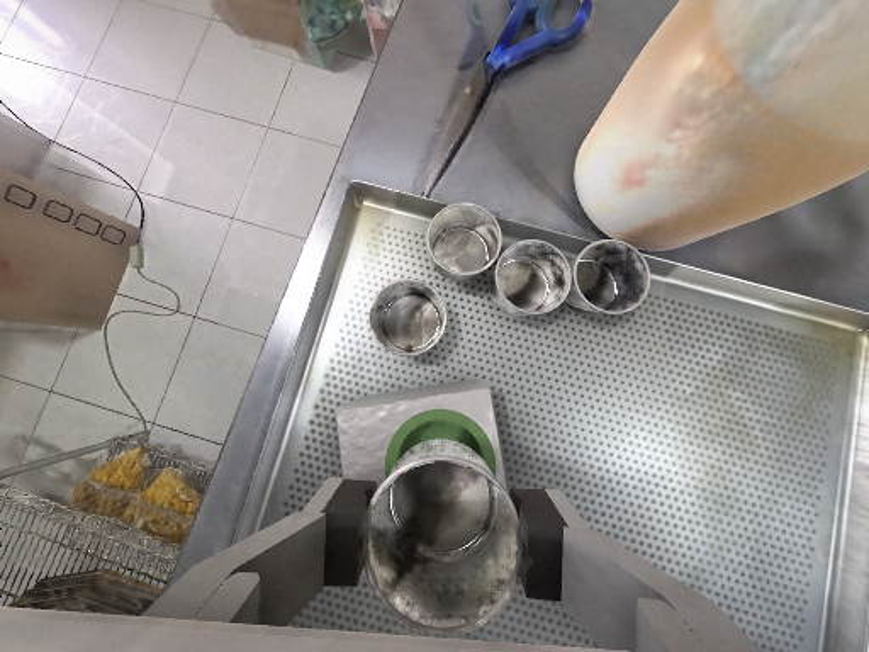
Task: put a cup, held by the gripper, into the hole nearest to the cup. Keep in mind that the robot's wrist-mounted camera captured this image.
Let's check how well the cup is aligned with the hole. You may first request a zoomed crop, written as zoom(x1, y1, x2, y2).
zoom(320, 380, 560, 620)
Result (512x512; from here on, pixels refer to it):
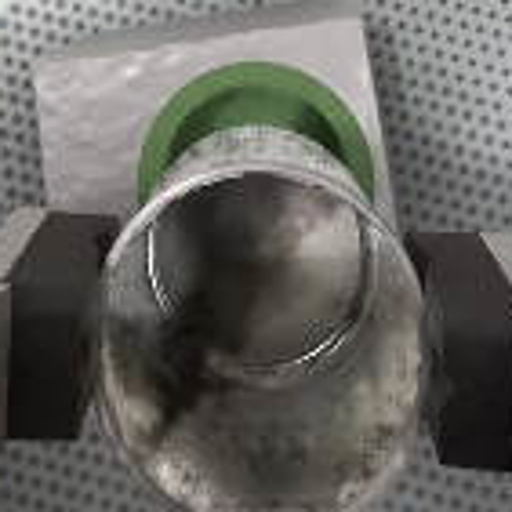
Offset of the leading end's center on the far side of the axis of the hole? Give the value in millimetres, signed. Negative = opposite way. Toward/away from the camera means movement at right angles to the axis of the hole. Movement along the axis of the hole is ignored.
-2.4
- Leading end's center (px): [257, 245]
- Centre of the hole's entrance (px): [255, 183]
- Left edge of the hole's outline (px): [160, 188]
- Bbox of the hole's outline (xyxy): [160, 85, 350, 284]
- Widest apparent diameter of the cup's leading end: 253 px
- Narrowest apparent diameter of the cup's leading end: 232 px
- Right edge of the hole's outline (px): [350, 178]
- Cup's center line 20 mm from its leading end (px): [258, 326]
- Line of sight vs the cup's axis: 26°
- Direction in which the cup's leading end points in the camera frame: [0.02, 0.14, 0.99]
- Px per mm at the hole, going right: 4.6
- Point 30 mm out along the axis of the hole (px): [260, 265]
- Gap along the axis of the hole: 28.7 mm
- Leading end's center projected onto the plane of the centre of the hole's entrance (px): [254, 171]
